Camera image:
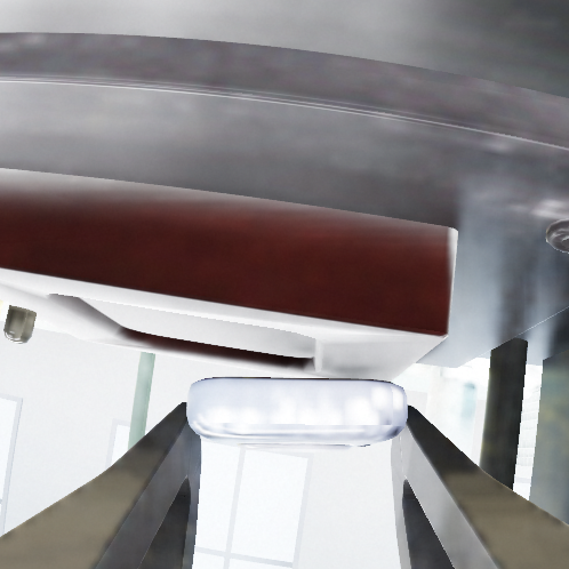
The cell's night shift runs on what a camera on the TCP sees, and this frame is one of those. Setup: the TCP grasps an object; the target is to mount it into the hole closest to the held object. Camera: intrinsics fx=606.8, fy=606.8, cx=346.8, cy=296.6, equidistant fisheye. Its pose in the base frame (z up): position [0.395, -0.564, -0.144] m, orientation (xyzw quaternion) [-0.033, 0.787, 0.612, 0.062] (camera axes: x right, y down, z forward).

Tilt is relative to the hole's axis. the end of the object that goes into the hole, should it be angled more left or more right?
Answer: right
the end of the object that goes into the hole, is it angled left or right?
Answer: left
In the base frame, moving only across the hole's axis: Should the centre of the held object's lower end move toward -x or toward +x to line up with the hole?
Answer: +x
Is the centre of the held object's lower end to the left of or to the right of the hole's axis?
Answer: Right
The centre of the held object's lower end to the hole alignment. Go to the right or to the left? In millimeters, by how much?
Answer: 20 mm left
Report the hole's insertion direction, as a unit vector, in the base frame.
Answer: [0.00, 0.00, -1.00]
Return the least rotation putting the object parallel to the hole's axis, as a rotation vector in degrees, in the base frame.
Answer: [-2, 8, 0]
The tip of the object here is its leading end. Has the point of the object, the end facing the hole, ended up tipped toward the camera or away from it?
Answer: Away from it
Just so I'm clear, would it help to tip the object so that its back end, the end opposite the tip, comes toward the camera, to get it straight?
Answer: No
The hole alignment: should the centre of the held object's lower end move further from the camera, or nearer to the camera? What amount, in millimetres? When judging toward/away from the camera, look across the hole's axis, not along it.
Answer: 4 mm nearer
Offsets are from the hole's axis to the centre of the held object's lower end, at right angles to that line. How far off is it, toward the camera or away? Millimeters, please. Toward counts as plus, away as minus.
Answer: -4 mm
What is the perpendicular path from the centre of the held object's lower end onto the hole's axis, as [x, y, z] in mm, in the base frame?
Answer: [19.0, -8.5, 0.0]
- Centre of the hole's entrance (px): (198, 340)
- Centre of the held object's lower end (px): (295, 392)
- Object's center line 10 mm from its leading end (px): (294, 443)
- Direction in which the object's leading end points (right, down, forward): [0.00, -0.96, 0.28]
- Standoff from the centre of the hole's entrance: 6 mm
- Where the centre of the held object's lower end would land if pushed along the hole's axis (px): (300, 361)
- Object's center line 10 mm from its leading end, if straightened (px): (287, 442)
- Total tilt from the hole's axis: 8.4°
